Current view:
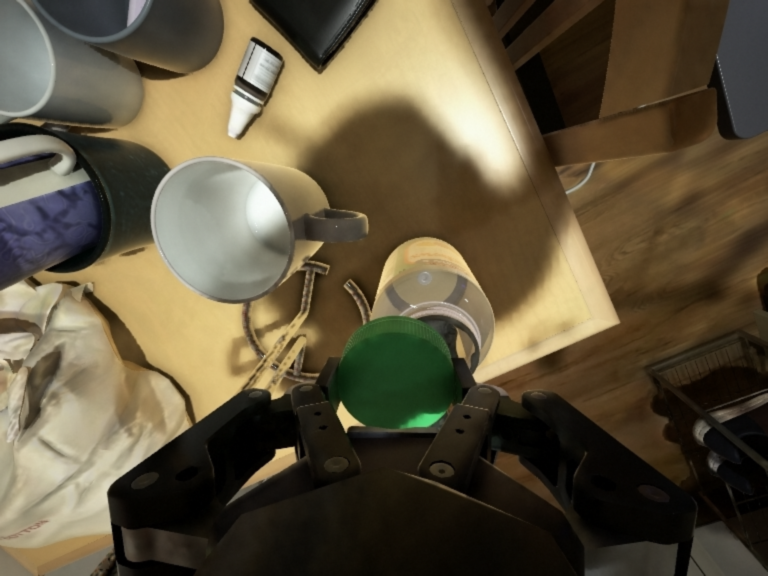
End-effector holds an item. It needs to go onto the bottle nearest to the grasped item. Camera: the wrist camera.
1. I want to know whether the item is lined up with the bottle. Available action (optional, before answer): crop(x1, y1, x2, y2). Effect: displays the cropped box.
crop(310, 210, 560, 460)
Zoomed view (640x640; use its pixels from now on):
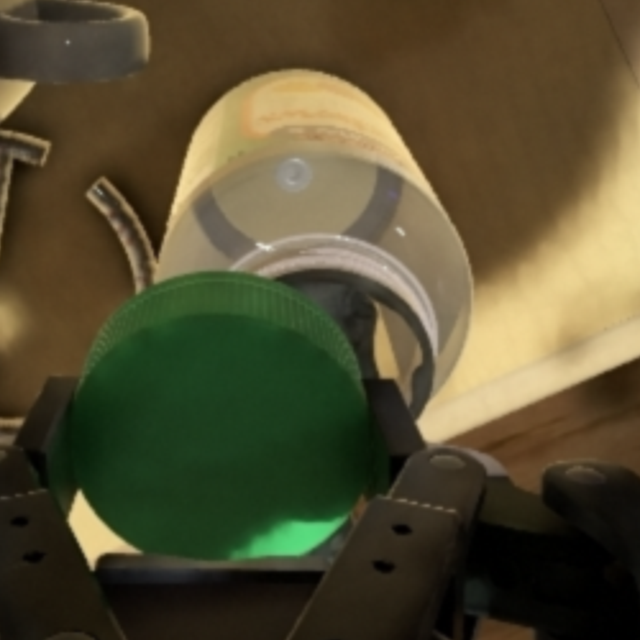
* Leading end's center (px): x=221, y=398
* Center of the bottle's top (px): x=319, y=372
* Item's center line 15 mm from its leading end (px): x=219, y=439
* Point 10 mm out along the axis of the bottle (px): x=323, y=397
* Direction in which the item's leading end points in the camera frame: [0.06, -0.33, 0.94]
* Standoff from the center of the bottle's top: 6.4 mm
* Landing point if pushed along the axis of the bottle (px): x=222, y=382
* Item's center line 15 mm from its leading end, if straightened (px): x=218, y=438

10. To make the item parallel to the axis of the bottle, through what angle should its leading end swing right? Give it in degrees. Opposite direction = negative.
1

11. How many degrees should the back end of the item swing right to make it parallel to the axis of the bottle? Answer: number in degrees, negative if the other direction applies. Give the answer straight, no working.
-1

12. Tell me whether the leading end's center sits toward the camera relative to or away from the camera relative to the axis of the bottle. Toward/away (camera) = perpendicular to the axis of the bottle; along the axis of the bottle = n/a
Away

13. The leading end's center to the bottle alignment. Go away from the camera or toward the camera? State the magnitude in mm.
Toward, 2.1 mm

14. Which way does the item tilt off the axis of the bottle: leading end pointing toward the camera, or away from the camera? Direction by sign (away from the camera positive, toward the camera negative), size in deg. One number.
-1

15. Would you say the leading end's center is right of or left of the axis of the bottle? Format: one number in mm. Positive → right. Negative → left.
-21.0

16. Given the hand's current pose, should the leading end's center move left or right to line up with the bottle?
Right
